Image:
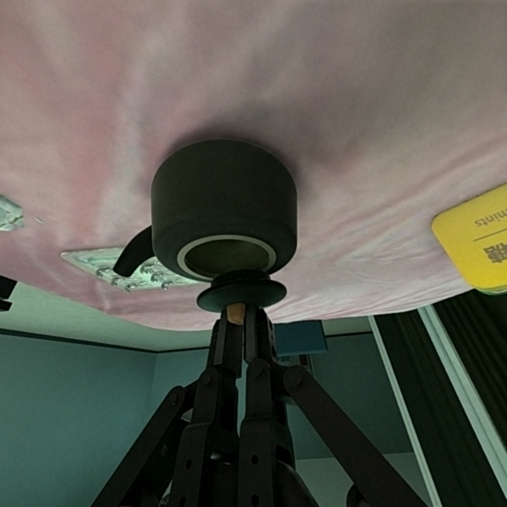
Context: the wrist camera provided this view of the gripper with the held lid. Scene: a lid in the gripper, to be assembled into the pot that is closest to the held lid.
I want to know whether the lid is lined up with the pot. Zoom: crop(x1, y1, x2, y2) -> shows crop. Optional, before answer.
crop(130, 170, 310, 350)
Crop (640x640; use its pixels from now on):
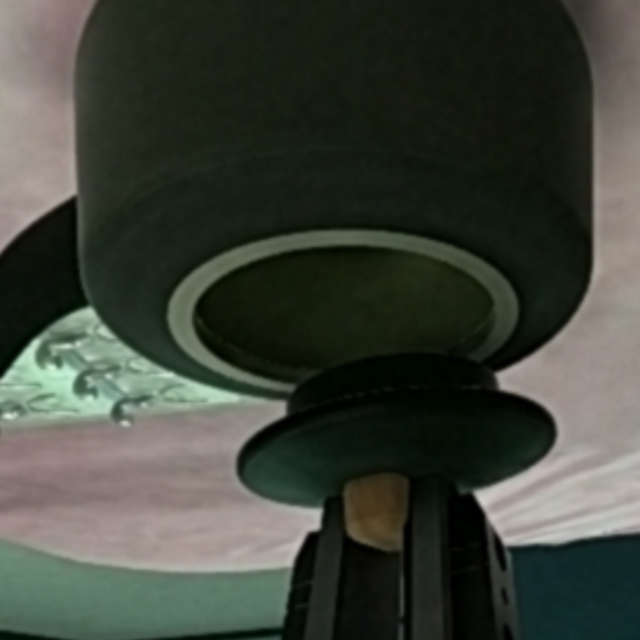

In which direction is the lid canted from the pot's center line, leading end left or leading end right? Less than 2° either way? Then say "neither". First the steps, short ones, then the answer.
Leading end at [393, 399]
20 mm back along its center line: [404, 500]
If it were straight, that would be at [398, 501]
The difference has a component of 6.1 px right
At about 5.43 px/mm, that's 6.1 / 5.43 = 1.1 mm
Its back end leans asin(1.1 / 20) = 3° that way, so its leading end points left
Answer: Left

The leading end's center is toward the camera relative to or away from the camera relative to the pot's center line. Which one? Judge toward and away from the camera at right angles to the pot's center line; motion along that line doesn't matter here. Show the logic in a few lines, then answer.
Leading end at [393, 399], pot at [348, 329]
Gap along the axis ≈ 3.1 mm
Pushed straight in, it lands at [393, 385]
Its miss has a component of 56.7 px away from the camera
Scale that way ≈ 2.31 px/mm
Offset = 56.7 / 2.31 = 24.5 mm
Answer: Away
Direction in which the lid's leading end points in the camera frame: [-0.13, -0.86, 0.50]
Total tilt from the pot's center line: 3°
